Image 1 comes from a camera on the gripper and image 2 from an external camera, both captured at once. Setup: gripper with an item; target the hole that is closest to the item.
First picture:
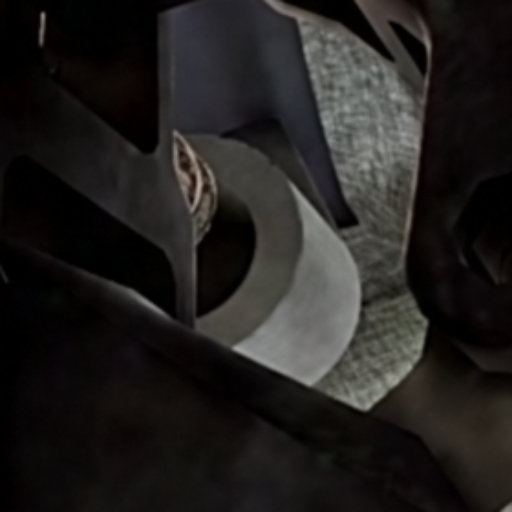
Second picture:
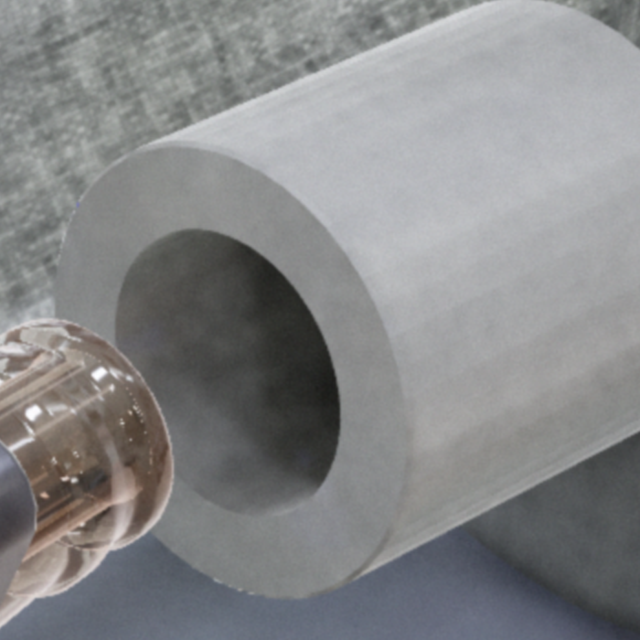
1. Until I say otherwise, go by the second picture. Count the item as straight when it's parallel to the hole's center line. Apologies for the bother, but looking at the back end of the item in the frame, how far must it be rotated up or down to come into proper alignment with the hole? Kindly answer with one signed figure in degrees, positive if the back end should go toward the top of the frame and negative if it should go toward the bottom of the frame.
+4.8°

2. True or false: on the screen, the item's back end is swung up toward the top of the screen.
False

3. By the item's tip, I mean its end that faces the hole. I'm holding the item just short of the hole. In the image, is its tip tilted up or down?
Up

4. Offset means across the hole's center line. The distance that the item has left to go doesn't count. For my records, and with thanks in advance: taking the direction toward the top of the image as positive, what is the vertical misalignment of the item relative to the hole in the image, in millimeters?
+1.3 mm

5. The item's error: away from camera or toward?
Away from the camera.

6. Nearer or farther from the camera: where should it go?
nearer

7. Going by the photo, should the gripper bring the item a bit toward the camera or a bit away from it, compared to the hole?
A bit toward the camera, 3.0 mm.
